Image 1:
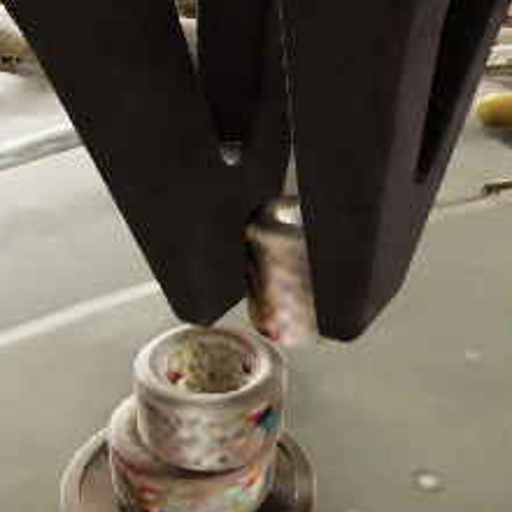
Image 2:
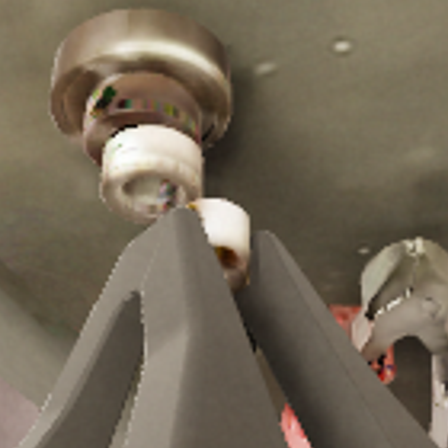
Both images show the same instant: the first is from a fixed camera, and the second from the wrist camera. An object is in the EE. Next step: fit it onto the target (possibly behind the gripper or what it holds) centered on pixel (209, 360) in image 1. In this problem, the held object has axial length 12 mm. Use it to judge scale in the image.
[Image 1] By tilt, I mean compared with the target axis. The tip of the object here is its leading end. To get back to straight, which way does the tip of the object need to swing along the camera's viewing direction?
Away from the camera
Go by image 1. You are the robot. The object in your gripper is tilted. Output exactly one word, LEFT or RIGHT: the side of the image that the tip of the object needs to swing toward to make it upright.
LEFT
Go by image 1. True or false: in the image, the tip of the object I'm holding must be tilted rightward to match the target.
False
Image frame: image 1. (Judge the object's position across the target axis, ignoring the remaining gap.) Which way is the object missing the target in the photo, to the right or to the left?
It's missing it to the right.
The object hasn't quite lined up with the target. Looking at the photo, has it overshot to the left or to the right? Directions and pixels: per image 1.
It has overshot to the right.
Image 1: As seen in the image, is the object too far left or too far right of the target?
Too far right
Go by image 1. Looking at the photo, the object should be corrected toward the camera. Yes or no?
Yes
